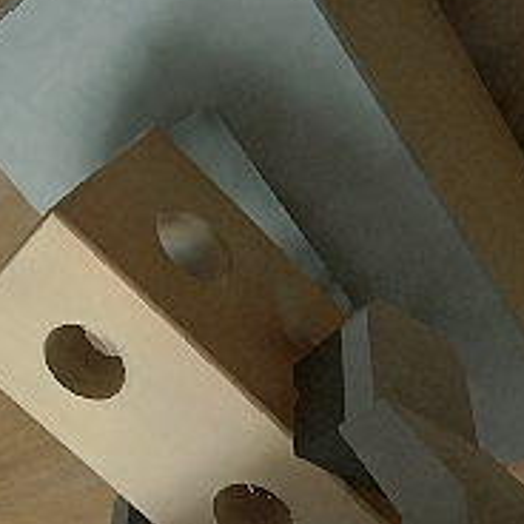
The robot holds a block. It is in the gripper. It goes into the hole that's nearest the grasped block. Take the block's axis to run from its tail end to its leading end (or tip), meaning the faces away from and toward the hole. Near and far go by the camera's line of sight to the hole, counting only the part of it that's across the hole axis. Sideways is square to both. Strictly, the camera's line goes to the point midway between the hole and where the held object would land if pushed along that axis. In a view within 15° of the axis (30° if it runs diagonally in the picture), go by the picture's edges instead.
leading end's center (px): [245, 325]
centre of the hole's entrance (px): [254, 304]
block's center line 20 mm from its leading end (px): [198, 398]
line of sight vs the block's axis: 37°
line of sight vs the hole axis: 40°
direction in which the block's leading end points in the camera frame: [0.31, -0.56, 0.77]
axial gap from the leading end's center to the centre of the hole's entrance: 8.2 mm
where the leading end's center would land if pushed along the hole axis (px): [261, 296]
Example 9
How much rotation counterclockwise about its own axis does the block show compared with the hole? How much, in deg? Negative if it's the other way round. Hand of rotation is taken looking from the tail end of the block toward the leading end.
13
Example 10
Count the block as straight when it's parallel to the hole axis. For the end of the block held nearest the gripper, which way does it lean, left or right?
left
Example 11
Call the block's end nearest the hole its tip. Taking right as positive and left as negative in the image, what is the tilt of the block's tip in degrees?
3°
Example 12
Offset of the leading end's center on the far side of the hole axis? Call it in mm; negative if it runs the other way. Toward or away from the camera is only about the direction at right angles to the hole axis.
-2.2
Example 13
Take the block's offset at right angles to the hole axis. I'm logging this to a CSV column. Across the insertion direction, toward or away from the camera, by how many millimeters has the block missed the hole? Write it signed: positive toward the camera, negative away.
2.2
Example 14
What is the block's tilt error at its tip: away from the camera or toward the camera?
The tip is off by 4° away from the camera.
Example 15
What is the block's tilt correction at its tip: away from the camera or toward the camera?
The tip needs 4° toward the camera.
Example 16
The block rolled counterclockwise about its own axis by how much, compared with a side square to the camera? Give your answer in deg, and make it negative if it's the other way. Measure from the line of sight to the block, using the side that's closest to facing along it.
-14
